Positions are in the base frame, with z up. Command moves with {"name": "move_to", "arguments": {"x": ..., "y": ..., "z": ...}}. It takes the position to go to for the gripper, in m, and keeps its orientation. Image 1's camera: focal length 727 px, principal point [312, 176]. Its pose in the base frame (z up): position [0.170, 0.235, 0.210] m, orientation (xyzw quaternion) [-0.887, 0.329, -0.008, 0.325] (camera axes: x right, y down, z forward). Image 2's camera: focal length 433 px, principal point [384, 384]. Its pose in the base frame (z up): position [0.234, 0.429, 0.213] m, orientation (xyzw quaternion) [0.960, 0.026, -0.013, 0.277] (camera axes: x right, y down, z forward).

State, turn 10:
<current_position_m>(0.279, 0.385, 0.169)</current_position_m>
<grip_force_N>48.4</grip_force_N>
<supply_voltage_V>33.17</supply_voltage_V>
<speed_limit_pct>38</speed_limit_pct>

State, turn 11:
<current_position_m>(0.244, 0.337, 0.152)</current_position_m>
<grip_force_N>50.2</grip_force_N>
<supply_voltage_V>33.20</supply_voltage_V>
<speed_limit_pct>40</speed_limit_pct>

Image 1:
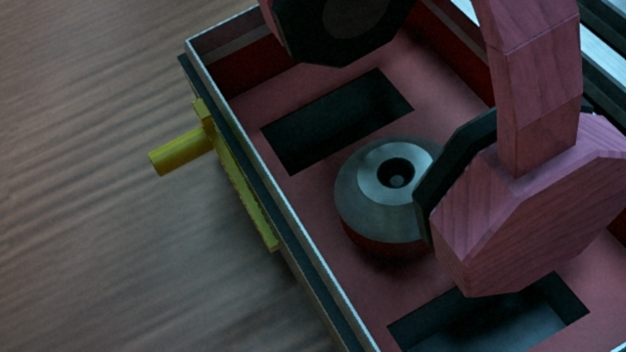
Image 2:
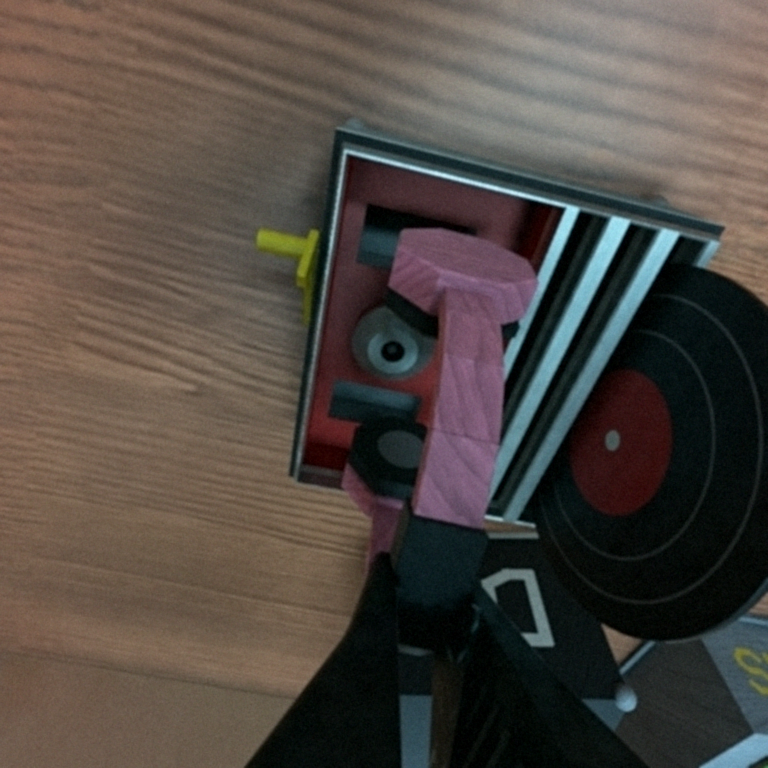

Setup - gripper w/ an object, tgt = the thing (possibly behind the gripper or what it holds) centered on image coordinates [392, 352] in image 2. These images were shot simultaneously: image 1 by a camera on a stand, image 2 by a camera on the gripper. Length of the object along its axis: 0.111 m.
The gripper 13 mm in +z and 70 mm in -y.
{"name": "move_to", "arguments": {"x": 0.244, "y": 0.267, "z": 0.165}}
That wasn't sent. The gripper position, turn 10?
(0.279, 0.385, 0.169)
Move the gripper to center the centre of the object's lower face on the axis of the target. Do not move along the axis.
{"name": "move_to", "arguments": {"x": 0.231, "y": 0.336, "z": 0.152}}
